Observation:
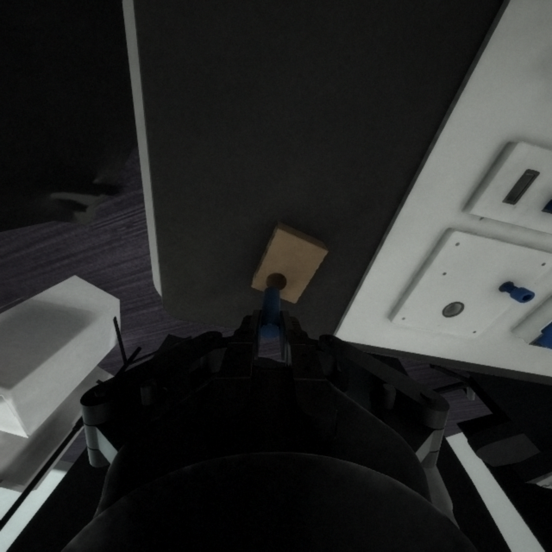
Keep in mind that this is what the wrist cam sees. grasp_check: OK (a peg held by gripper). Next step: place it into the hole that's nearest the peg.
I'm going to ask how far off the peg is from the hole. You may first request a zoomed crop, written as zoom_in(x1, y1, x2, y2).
zoom_in(210, 240, 310, 340)
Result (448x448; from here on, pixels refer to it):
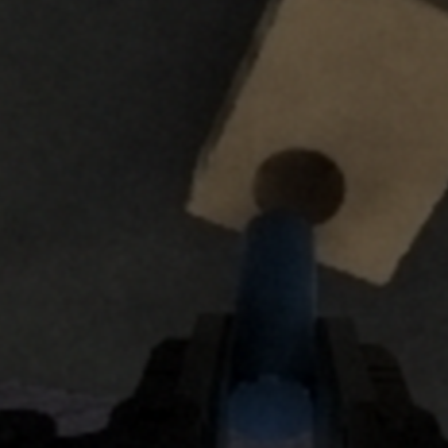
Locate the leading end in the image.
[278, 238]
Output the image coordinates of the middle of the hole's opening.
[298, 189]
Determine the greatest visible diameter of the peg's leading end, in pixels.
73 px
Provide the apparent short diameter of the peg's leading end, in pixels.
58 px
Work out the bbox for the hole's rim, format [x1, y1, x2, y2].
[251, 148, 345, 228]
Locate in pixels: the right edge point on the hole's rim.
[345, 192]
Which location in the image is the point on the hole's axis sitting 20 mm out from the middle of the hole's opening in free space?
[296, 243]
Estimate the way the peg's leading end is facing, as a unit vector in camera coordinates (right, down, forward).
[0.01, -0.52, 0.86]
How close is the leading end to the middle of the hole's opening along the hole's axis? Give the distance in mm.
0.9 mm
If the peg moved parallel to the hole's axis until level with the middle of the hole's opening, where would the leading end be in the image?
[279, 235]
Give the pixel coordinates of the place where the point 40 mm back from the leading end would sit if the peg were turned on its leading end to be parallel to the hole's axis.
[270, 365]
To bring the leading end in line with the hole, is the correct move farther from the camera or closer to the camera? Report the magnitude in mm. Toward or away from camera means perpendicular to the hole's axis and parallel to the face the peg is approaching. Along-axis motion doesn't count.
closer, 12.3 mm
